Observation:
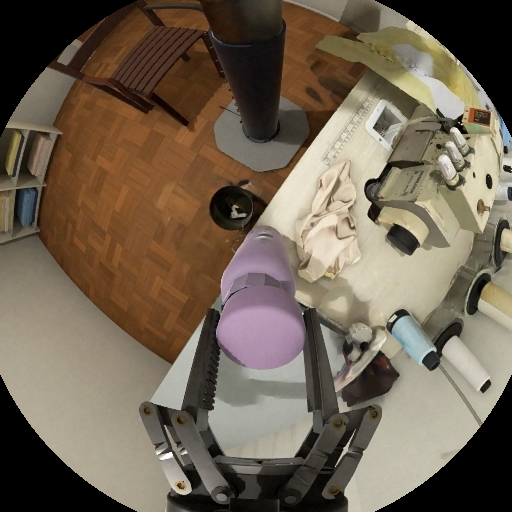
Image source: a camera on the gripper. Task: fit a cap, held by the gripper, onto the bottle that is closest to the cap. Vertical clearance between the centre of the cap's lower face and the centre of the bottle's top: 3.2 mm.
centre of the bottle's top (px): (254, 315)
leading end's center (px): (262, 318)
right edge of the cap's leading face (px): (300, 321)
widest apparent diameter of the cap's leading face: 78 px
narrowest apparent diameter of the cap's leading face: 61 px
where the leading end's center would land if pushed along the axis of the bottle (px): (262, 315)

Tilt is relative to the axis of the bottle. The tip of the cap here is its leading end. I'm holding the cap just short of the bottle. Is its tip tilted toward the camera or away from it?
Toward the camera.

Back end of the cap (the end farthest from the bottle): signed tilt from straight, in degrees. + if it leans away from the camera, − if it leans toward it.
4°

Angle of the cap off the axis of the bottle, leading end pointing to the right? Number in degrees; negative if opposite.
-1
